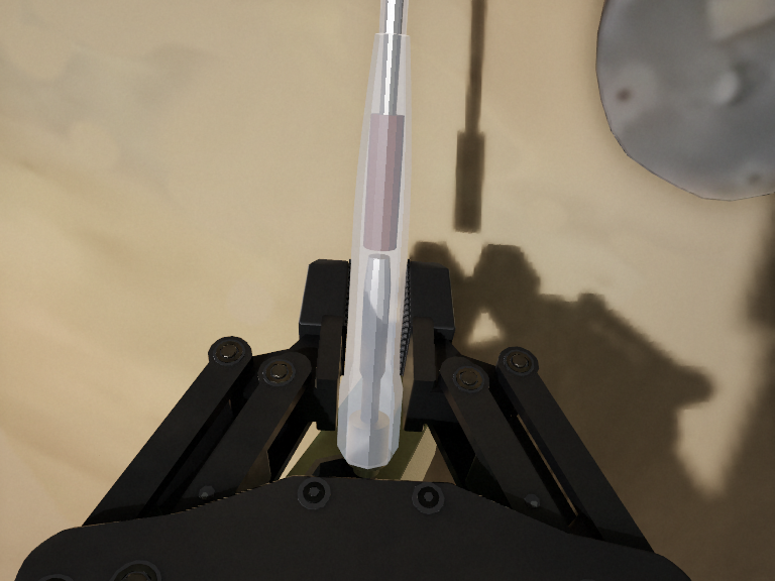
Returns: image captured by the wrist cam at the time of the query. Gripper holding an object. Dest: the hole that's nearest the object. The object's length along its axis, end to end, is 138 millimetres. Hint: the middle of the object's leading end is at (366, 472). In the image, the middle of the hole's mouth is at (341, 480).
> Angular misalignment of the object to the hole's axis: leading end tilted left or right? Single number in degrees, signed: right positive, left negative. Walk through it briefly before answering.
Leading end at (366, 472)
50 mm back along its center line: (378, 265)
If it were straight, that would be at (392, 279)
The difference has a component of 15.0 px left
At about 4.99 px/mm, that's 15.0 / 4.99 = 3.0 mm
Its back end leans asin(3.0 / 50) = 3° that way, so its leading end points right
So: +3
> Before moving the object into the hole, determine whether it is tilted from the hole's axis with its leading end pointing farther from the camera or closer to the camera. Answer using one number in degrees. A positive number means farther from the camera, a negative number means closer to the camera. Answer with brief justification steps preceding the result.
Leading end at (366, 472)
50 mm back along its center line: (378, 265)
If it were straight, that would be at (392, 279)
The difference has a component of 14.1 px farther from the camera
At about 2.1 px/mm, that's 14.1 / 2.1 = 6.7 mm
Its back end leans asin(6.7 / 50) = 8° that way, so its leading end points closer to the camera
So: -8
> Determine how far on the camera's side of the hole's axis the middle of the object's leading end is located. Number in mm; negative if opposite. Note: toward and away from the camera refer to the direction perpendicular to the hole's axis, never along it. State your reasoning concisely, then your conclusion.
Leading end at (366, 472), hole at (341, 480)
Gap along the axis ≈ 5.5 mm
Pushed straight in, it lands at (363, 489)
Its miss has a component of 6.9 px closer to the camera
Scale that way ≈ 3.1 px/mm
Offset = 6.9 / 3.1 = 2.2 mm
So: +2.2
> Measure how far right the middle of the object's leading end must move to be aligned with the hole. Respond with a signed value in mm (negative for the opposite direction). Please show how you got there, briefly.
Leading end at (366, 472), hole at (341, 480)
Gap along the axis ≈ 5.5 mm
Pushed straight in, it lands at (363, 489)
Its miss has a component of 23.7 px right
Scale that way ≈ 4.21 px/mm
Offset = 23.7 / 4.21 = 5.6 mm
So: -5.6
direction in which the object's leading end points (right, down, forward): [-0.06, 0.94, 0.32]
